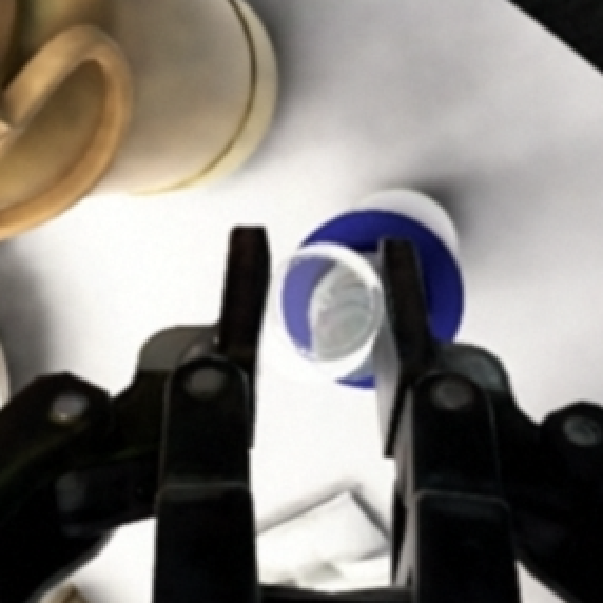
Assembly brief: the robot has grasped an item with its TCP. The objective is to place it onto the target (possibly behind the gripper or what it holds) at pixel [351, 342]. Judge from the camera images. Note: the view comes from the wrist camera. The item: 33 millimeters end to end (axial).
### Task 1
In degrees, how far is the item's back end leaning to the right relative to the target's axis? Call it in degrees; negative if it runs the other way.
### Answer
+11.2

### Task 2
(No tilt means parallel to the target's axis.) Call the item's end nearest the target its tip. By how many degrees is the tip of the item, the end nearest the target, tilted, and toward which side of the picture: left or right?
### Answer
11.2° to the left

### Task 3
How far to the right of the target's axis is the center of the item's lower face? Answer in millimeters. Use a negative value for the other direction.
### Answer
-7.5

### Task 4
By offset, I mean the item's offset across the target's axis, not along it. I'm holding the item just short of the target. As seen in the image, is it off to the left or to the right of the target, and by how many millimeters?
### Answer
To the left, 7.5 mm

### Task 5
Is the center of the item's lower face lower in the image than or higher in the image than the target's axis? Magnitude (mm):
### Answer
6.1 mm higher

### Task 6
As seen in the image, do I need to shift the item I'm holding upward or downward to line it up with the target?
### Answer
downward

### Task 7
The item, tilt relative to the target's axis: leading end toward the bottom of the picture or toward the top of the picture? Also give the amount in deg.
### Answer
15.6 deg down

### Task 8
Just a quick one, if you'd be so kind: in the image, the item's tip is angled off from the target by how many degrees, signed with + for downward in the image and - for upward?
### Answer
+15.6°

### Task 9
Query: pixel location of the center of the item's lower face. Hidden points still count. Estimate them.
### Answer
(313, 317)

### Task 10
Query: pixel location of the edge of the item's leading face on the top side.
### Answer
(312, 253)

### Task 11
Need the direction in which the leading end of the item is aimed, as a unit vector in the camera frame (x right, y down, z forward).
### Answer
[-0.09, 0.22, 0.97]

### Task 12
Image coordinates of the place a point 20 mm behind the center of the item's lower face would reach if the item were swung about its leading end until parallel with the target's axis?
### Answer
(298, 337)

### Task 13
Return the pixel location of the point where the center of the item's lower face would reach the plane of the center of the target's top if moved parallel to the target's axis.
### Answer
(317, 313)
